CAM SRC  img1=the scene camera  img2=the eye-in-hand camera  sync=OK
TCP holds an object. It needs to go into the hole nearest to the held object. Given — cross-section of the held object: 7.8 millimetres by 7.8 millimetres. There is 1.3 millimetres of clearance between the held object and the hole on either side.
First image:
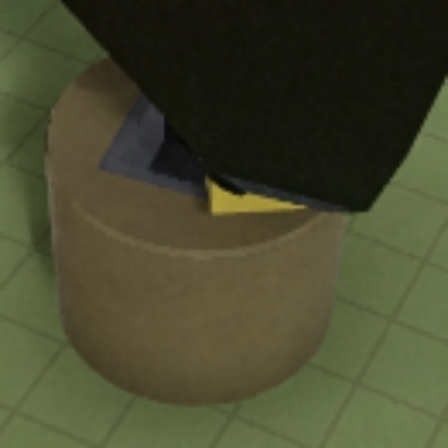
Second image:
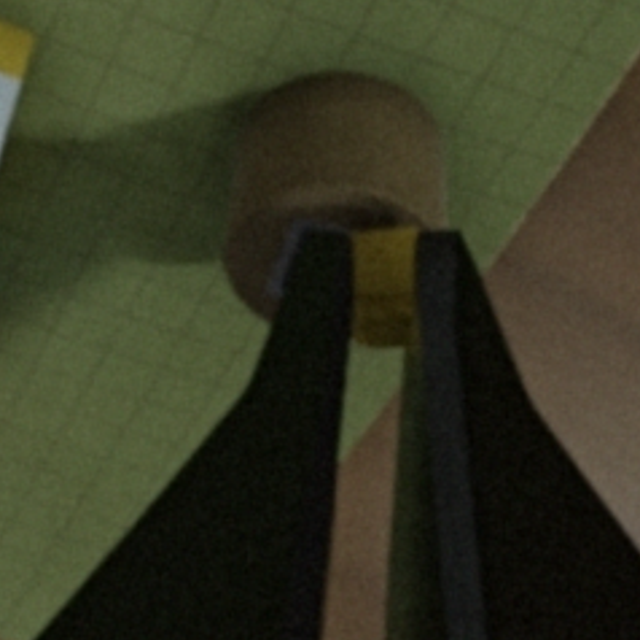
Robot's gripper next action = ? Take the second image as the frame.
Twist the object 26° clockwise, as seen from its back end. Shift the object 0.58 cm to the left and 0.46 cm away from the viewer. Then push it straight in.
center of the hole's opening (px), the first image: (202, 136)
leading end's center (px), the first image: (256, 174)
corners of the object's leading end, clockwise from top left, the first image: (200, 141), (298, 136), (313, 207), (211, 213)
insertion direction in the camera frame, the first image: [-0.12, 0.64, 0.76]
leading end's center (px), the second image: (388, 255)
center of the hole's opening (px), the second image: (335, 268)
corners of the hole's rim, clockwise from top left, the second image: (302, 227), (393, 247), (366, 307), (278, 288)
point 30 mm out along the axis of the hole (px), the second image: (324, 483)
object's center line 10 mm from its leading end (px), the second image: (387, 322)
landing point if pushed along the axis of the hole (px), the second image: (388, 241)
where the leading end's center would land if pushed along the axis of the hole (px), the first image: (254, 193)
